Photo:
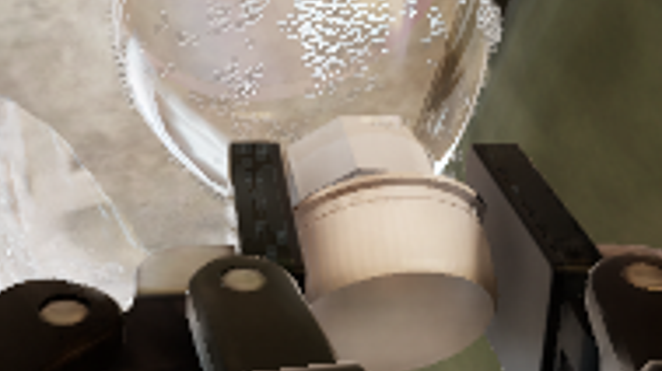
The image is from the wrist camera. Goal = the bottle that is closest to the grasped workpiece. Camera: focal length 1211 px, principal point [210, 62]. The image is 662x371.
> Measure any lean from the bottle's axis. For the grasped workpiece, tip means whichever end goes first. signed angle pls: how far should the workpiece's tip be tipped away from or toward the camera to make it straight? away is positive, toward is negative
+6°
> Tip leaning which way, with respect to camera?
Toward the camera.
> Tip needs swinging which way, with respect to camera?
Away from the camera.
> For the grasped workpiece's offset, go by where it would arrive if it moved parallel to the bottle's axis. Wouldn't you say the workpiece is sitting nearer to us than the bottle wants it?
Yes
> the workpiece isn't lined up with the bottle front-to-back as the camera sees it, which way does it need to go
back, away from the camera
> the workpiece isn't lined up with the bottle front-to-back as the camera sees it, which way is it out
forward, toward the camera
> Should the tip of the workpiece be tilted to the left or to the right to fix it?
The tip should be tilted to the left.
